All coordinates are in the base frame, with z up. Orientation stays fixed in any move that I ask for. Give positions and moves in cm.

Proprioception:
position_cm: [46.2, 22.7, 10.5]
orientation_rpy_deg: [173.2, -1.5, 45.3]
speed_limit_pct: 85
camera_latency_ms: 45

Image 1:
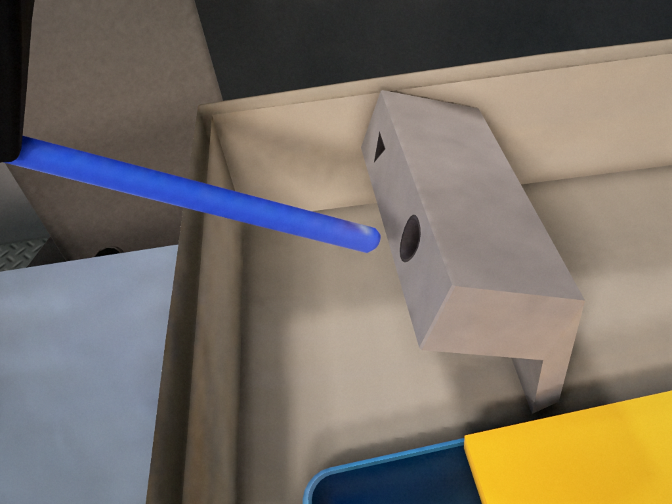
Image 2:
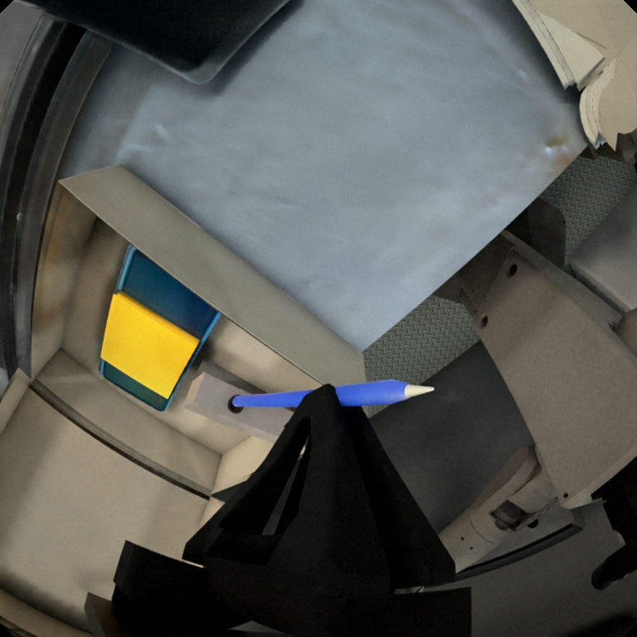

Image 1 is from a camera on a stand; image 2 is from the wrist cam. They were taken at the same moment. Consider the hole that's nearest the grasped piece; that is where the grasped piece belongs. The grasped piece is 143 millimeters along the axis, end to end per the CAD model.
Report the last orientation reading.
[173.2, -1.5, 45.3]
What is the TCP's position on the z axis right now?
10.5 cm
